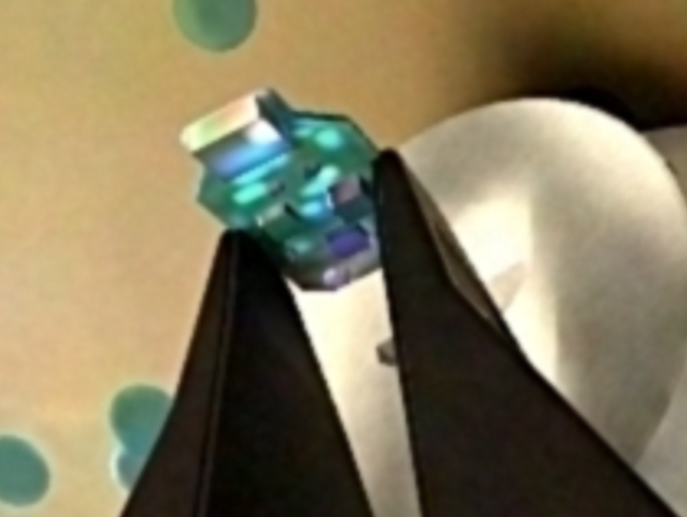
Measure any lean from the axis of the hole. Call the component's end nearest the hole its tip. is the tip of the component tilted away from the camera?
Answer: yes
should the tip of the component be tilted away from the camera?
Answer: no
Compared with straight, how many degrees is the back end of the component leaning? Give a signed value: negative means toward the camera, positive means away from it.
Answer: -12°
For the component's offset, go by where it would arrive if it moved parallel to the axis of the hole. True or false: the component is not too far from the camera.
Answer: True
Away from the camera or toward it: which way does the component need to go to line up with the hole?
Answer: away
